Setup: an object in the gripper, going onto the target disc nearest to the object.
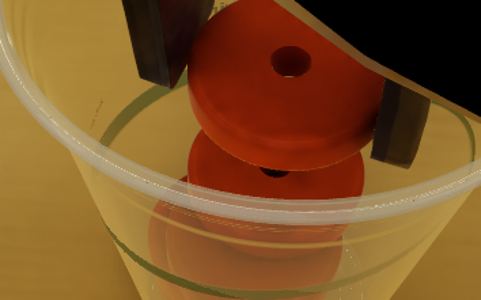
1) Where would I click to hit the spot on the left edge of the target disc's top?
(188, 152)
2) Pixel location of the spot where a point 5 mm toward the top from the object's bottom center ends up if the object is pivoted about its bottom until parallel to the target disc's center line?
(289, 75)
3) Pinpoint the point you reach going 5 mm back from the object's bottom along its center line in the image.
(289, 75)
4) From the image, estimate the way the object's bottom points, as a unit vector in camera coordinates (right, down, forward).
[0.06, 0.60, 0.80]
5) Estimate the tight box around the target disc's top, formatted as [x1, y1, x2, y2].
[188, 94, 364, 238]
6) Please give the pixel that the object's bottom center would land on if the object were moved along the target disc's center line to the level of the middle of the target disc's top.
(278, 175)
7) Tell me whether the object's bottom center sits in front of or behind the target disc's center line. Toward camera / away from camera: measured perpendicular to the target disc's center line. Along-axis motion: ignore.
In front
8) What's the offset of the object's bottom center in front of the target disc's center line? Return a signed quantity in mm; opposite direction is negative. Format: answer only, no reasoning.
+3.2
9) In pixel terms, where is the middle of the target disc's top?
(275, 162)
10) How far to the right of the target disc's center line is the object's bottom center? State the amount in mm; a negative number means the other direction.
+0.8
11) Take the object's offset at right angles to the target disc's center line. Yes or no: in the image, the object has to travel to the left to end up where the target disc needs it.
Yes
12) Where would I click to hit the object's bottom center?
(287, 91)
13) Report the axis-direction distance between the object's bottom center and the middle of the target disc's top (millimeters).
28.4
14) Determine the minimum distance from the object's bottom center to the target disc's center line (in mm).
3.3
